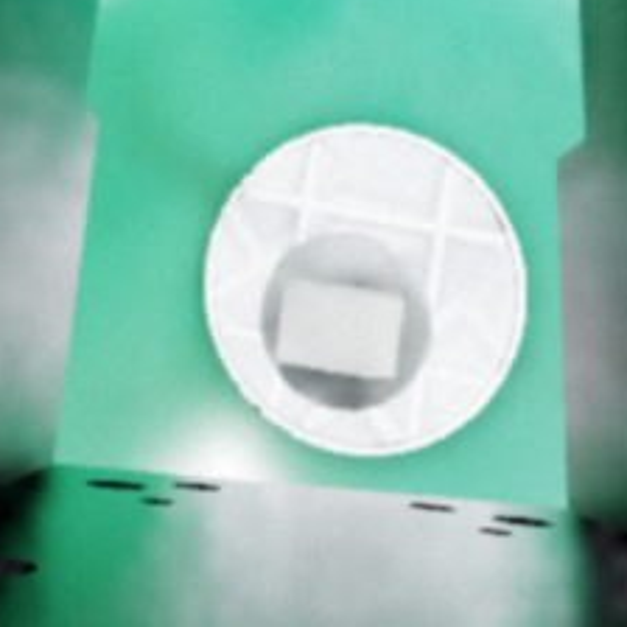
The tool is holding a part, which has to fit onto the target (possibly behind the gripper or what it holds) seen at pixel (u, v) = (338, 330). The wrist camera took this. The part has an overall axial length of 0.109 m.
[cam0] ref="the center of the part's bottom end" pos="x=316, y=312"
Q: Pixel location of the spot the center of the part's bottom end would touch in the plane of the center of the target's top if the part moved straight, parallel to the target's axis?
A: x=324, y=295

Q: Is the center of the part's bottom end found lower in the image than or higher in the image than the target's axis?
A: higher

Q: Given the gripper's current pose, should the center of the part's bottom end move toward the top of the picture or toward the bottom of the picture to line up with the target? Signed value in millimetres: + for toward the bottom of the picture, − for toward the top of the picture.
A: 5.1

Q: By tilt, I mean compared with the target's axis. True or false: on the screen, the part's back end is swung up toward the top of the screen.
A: True

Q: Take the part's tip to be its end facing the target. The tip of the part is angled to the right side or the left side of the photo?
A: It is angled to the left side.

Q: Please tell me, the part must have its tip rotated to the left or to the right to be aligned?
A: To the right.

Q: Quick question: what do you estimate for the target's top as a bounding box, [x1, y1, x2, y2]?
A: [271, 276, 407, 385]

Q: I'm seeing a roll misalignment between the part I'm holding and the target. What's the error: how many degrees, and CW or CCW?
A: 6° CCW

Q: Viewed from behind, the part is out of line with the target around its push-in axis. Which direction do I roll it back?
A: Clockwise

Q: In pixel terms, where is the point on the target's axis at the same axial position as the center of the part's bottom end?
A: x=335, y=357

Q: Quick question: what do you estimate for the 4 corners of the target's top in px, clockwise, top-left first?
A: x=284, y=276, x=407, y=298, x=395, y=385, x=271, y=361
